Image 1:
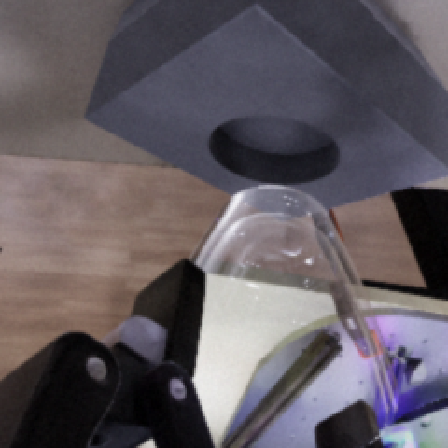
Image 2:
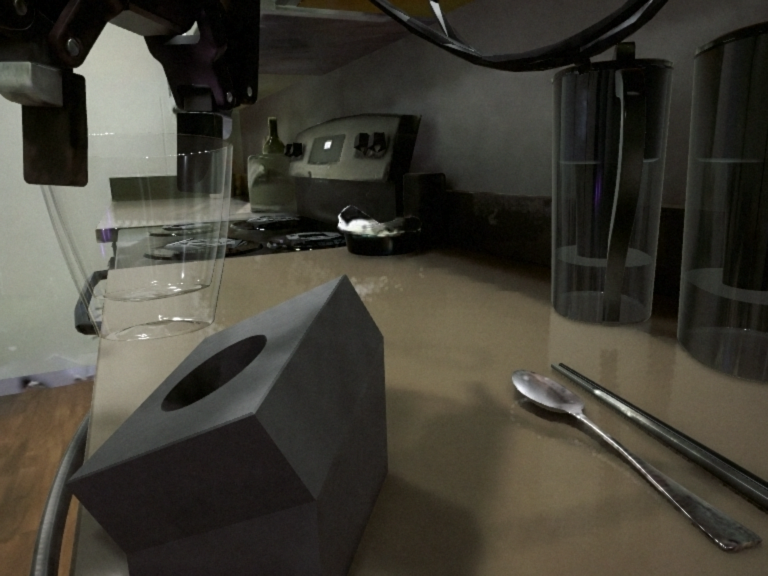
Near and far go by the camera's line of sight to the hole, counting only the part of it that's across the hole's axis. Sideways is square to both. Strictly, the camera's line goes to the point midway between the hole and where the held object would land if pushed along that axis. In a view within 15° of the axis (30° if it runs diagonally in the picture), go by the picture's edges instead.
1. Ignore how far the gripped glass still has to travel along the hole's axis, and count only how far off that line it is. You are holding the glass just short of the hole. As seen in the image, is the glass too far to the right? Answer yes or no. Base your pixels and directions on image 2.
No
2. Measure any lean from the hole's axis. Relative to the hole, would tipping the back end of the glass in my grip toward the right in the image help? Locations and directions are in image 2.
No
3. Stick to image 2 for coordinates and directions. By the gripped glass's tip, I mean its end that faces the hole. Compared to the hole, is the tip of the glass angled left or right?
Left.
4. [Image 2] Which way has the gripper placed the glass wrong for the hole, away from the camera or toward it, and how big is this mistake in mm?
Toward the camera, 3 mm.
